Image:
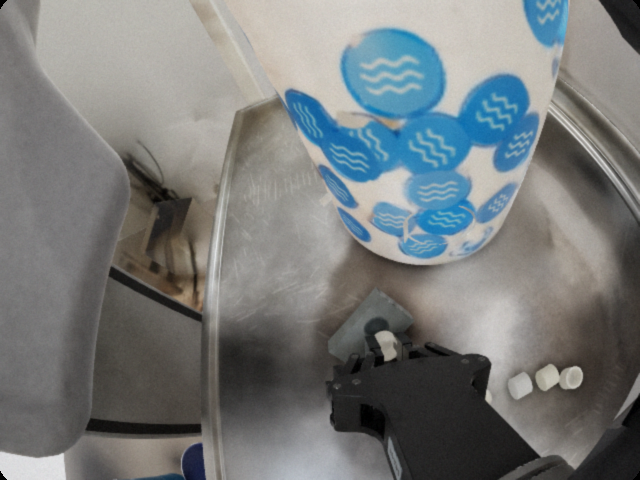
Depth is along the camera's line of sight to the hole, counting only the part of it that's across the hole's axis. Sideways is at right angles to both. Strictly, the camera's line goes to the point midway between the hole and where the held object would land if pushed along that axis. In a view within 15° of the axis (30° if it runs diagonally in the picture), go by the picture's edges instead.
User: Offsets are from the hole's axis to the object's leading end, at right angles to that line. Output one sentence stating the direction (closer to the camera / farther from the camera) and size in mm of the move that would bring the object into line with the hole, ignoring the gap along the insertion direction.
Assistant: Move it 11.6 mm closer to the camera.
